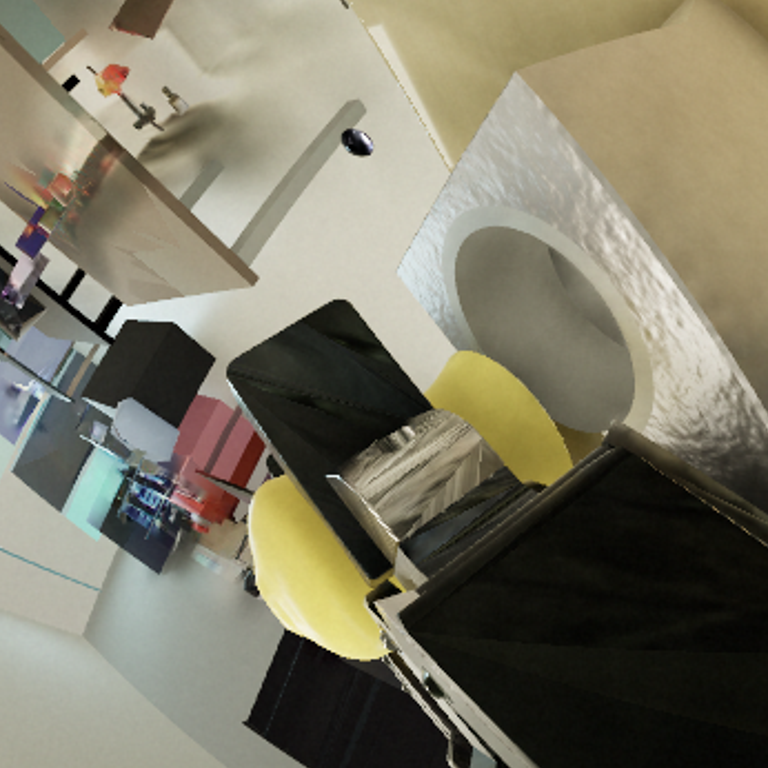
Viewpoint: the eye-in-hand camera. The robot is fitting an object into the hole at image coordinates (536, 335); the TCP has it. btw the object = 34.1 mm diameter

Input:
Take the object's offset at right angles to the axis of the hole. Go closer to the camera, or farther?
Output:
Closer.
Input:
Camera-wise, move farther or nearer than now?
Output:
Nearer
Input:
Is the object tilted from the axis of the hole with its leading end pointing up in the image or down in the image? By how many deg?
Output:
4 deg down
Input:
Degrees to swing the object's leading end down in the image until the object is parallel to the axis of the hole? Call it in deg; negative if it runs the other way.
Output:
-4
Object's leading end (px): (508, 434)
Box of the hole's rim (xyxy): [454, 226, 634, 432]
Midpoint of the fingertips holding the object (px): (297, 393)
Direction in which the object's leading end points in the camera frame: [0.75, -0.55, 0.37]
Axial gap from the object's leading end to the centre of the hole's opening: 4.4 mm
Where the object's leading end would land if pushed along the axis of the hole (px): (525, 420)
